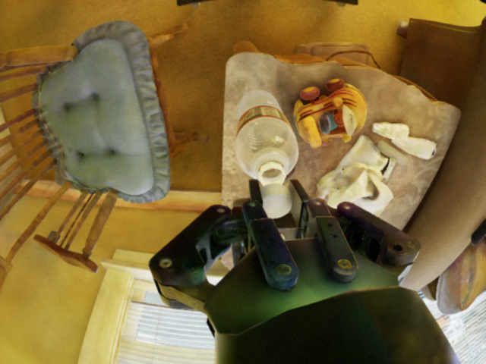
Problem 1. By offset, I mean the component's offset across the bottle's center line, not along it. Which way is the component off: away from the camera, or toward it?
away

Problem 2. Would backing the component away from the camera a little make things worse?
Yes

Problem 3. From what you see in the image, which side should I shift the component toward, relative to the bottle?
The right
